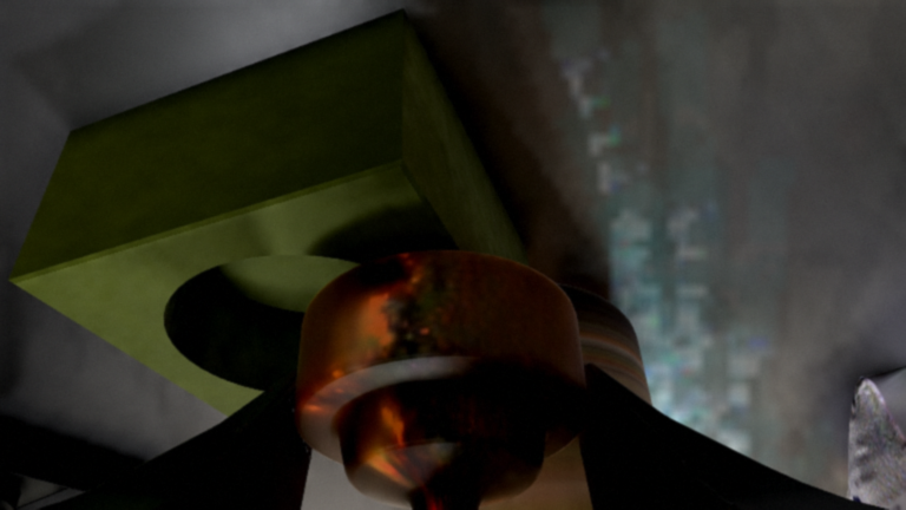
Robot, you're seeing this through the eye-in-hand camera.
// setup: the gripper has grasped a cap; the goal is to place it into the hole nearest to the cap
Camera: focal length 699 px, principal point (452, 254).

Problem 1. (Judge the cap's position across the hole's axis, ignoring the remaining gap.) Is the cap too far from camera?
No

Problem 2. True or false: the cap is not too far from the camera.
True

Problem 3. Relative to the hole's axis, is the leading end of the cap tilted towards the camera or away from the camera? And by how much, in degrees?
away, 1.6°

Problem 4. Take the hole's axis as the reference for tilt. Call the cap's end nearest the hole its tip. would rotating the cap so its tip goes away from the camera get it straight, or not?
no
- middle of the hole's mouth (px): (308, 336)
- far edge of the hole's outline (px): (315, 396)
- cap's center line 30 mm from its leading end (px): (442, 472)
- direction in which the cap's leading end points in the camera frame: [-0.03, -0.78, 0.62]
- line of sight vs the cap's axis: 57.8°
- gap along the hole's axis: 1.7 mm
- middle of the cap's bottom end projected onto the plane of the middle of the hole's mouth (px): (440, 326)
